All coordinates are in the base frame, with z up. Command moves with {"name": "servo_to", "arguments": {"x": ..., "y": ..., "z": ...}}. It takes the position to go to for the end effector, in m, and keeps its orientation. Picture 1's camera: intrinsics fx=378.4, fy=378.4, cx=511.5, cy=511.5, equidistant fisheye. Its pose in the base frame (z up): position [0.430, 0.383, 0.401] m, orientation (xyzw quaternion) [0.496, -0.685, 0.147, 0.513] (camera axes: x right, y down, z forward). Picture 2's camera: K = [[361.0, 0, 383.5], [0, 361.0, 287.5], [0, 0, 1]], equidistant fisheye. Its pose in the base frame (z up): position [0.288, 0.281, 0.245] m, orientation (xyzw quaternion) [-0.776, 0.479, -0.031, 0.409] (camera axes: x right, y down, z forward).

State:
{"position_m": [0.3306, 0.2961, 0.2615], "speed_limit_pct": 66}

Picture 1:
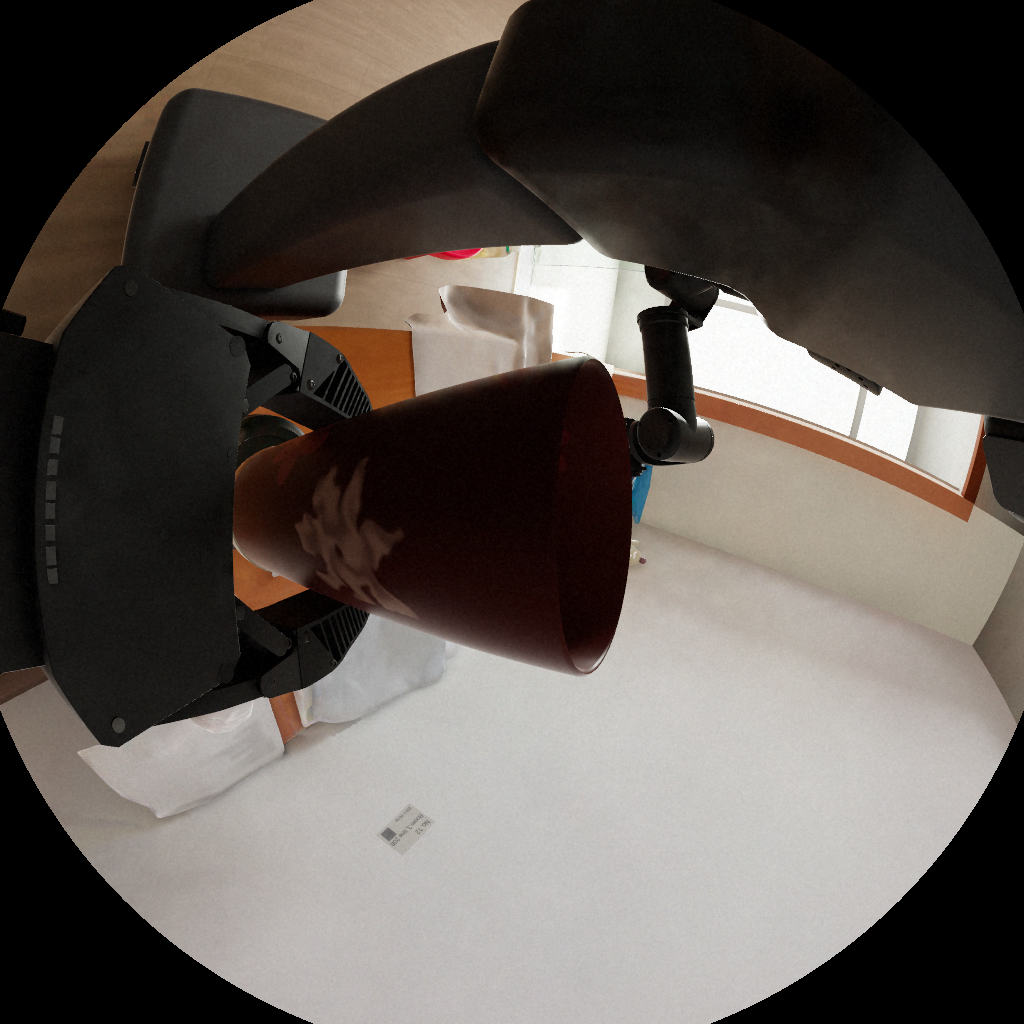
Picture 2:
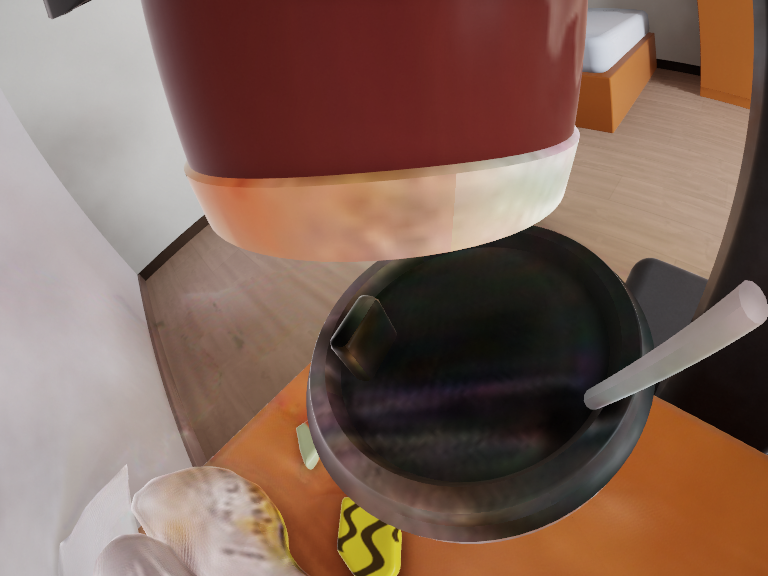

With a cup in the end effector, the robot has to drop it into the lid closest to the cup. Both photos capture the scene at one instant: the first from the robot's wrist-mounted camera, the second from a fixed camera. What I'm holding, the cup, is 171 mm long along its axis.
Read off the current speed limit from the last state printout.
66%
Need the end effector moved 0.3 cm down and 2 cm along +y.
{"name": "servo_to", "arguments": {"x": 0.3306, "y": 0.3161, "z": 0.2585}}
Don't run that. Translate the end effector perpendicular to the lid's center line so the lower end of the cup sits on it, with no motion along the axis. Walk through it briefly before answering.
Now at [0.3306, 0.2961, 0.2615]
Move by [-0.0048, -0.0102, 0.0000]
x: 0.3306 - 0.0048 = 0.3258
y: 0.2961 - 0.0102 = 0.2859
z: 0.2615 + 0.0000 = 0.2615
=> {"name": "servo_to", "arguments": {"x": 0.3258, "y": 0.2859, "z": 0.2615}}
